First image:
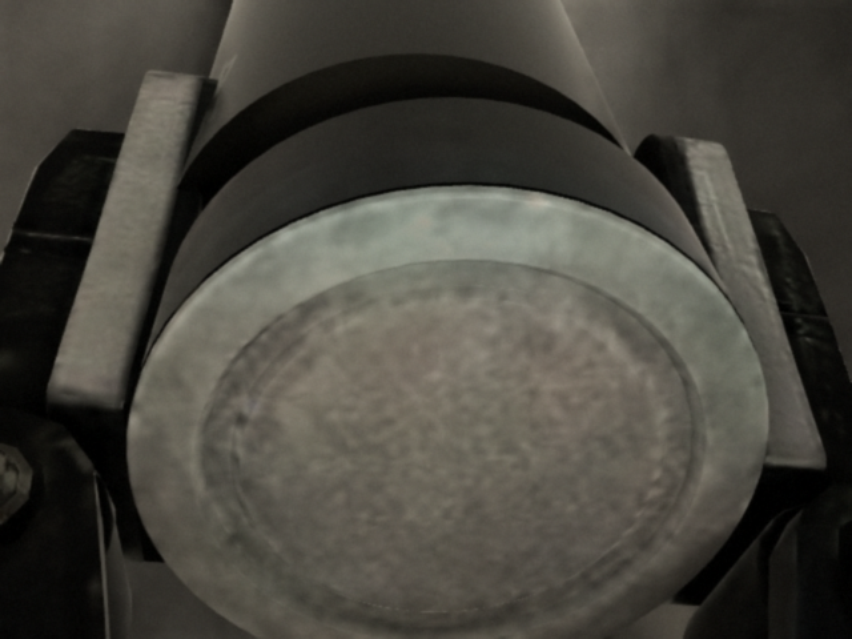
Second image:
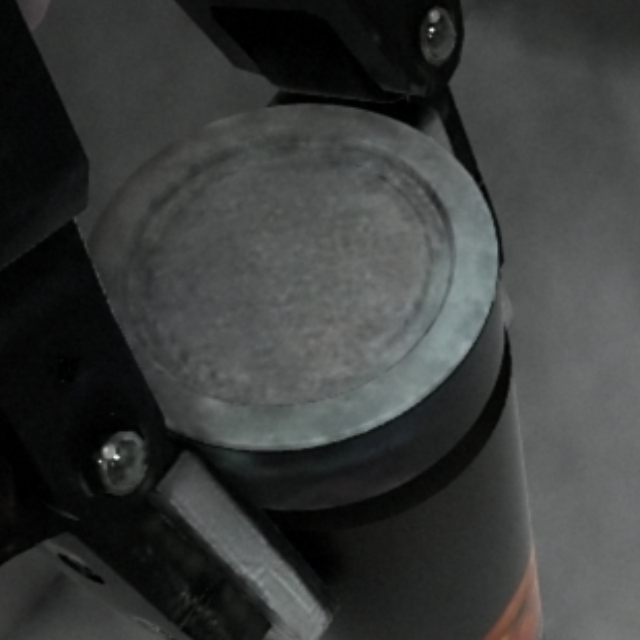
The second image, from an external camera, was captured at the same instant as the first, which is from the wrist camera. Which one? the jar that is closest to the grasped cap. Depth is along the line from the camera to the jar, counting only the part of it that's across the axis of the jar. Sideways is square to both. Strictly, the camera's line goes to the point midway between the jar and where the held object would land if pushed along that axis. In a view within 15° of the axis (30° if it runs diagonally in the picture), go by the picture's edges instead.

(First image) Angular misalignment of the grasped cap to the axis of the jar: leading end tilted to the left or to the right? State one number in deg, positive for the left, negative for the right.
0

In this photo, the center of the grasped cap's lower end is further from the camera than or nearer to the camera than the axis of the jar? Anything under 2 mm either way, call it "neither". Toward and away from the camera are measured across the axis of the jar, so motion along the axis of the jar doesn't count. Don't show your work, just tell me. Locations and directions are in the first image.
neither

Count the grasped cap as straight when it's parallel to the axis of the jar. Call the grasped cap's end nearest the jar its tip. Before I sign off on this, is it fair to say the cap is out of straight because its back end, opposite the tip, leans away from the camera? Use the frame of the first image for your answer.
No

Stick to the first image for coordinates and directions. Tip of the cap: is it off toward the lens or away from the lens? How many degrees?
Away from the lens, 2°
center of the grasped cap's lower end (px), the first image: [439, 357]
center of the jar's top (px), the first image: [411, 293]
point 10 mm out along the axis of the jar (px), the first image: [416, 372]
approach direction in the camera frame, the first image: [-0.05, -0.59, 0.80]
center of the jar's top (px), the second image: [333, 370]
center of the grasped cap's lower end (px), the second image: [312, 338]
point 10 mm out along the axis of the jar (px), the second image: [314, 317]
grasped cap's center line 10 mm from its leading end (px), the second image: [292, 279]
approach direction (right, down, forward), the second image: [0.06, 0.43, 0.90]
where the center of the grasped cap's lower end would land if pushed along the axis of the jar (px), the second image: [330, 383]
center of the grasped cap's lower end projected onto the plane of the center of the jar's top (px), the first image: [433, 290]

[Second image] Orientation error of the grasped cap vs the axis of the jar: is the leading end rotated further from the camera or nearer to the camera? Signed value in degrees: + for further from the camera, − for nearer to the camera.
1
